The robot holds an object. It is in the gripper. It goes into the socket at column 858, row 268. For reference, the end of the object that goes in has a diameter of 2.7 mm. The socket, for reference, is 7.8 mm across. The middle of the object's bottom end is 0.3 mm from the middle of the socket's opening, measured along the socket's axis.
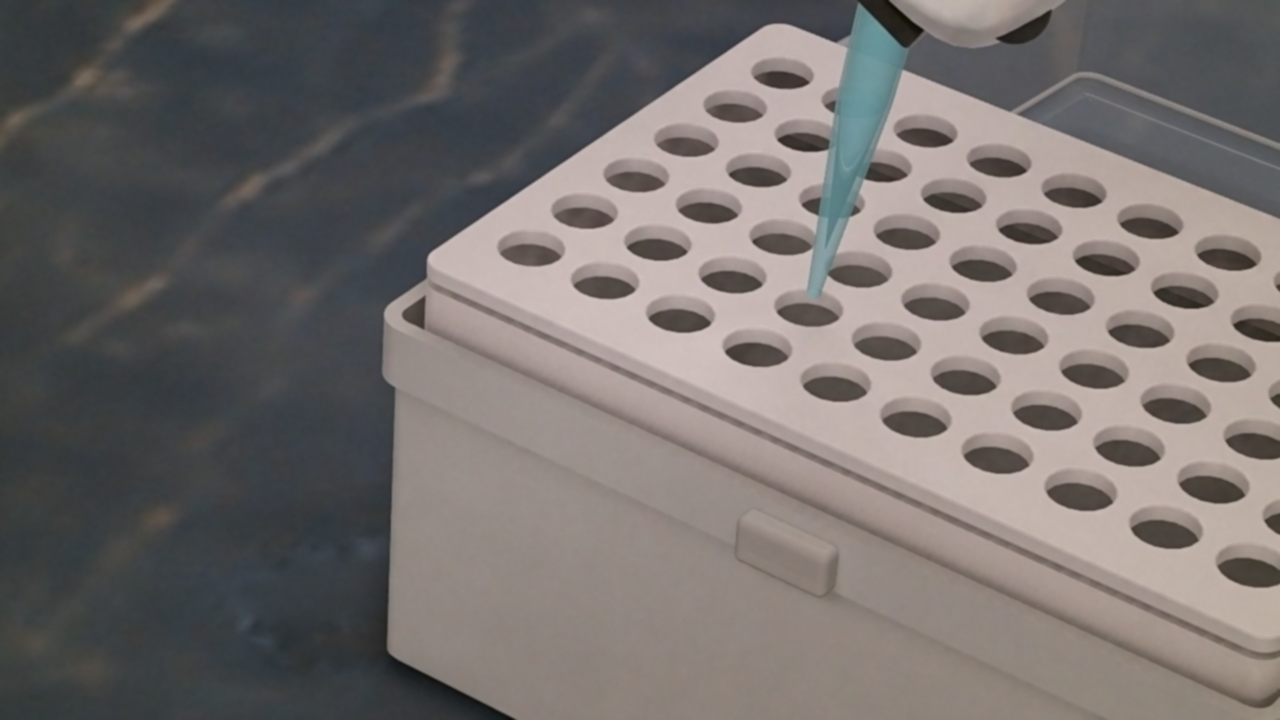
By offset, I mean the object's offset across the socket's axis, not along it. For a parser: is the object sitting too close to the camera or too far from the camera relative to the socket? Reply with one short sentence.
It is too close to the camera.
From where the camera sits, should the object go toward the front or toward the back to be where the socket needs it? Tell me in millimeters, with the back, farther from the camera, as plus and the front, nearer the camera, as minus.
+7 mm
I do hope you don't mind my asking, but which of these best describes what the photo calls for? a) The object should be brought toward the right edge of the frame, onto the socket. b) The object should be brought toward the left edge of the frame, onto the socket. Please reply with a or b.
a
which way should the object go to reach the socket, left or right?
right
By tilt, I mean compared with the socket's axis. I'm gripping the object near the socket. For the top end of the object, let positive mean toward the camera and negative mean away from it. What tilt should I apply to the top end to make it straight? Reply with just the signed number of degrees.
-12
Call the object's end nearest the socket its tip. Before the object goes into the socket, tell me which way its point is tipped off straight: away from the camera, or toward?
Away
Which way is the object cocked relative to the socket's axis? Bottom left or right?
Left
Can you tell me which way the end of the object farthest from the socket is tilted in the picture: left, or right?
Right
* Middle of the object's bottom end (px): (813, 293)
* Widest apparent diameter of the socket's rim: 67 px
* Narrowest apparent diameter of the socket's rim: 36 px
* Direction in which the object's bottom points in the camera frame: [-0.15, 0.68, 0.72]
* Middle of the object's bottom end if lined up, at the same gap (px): (858, 266)
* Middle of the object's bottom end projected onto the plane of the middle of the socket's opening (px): (813, 295)
